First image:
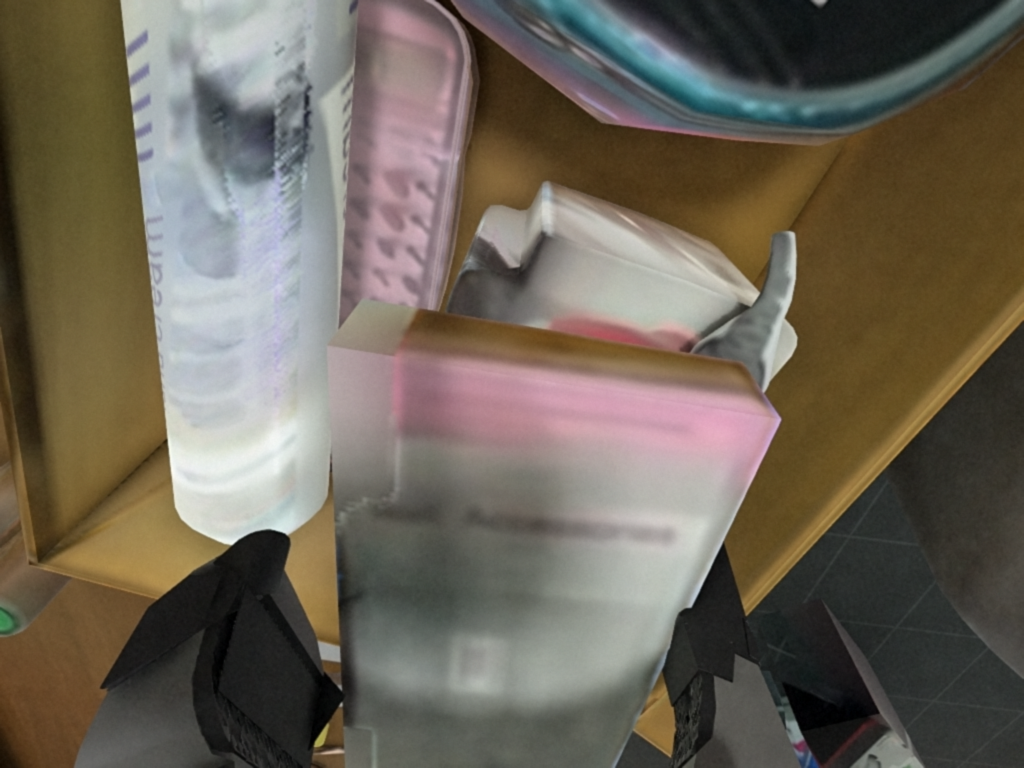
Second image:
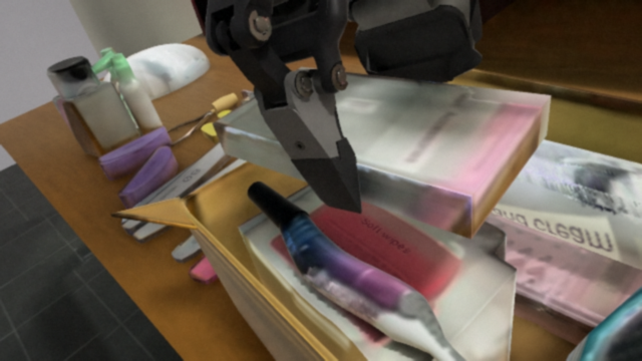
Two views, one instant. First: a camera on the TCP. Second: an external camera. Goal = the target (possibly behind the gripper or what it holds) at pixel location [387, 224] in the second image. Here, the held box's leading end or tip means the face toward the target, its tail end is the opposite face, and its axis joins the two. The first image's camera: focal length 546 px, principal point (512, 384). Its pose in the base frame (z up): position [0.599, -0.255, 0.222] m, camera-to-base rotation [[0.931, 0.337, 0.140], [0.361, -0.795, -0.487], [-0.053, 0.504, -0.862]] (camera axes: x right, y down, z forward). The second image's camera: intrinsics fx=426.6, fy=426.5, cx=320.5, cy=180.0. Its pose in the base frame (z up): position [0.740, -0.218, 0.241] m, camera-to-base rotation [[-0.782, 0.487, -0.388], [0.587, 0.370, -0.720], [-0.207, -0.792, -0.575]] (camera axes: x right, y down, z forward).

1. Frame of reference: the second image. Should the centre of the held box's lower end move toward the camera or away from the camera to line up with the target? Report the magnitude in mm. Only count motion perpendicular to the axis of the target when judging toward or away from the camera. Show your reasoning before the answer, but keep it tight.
The second image: leading end at (367, 145), target at (387, 224)
The first image: leading end at (504, 583), target at (513, 444)
Let g be the gap along the axis, d the offset away from the second image's camera, and s the offset to the right in the second image
s ≈ -3.5 mm
In the second image it looks 39.3 mm out along the axis: 0.74 g + 0.68 d + 0.01 s = 39.3
In the first image it looks 0.5 mm across the axis (right is positive): -0.82 d - 0.58 s = 0.5
Solving: g = 51.4 mm, d = 1.9 mm
Answer: Toward, 1.9 mm
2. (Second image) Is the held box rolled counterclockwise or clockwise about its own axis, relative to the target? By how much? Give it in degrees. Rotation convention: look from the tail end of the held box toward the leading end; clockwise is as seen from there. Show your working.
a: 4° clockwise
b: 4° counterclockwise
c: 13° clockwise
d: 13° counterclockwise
Across its leading end, its midline runs from (269, 121) to (514, 181)
Matched to the target, that would run from (290, 109) to (493, 204)
So it's rolled about 13° counterclockwise
Answer: d
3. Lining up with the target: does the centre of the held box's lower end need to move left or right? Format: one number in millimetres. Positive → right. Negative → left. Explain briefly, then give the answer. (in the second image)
Leading end at (367, 145), target at (387, 224)
Gap along the axis ≈ 51.9 mm
Pushed straight on, it lands at (380, 223)
Its miss has a component of 6.4 px left
Scale that way ≈ 1.82 px/mm
Offset = 6.4 / 1.82 = 3.5 mm
Answer: +3.5
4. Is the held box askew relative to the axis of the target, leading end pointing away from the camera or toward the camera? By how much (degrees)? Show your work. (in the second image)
If it were straight, the held box would be seen about 58° from end-on
It's seen about 58° from end-on
Its tail end leans 58 - 58 = 0°
Answer: 0°
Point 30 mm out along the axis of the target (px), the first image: (508, 509)
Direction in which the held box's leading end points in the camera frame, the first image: [0.04, -0.51, 0.86]
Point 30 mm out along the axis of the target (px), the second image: (380, 182)
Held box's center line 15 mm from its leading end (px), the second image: (362, 118)
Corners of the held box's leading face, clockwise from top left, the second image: (224, 153), (308, 94), (546, 135), (475, 240)
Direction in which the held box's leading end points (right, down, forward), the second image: [0.21, 0.79, 0.58]
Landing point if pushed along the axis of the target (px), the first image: (514, 454)
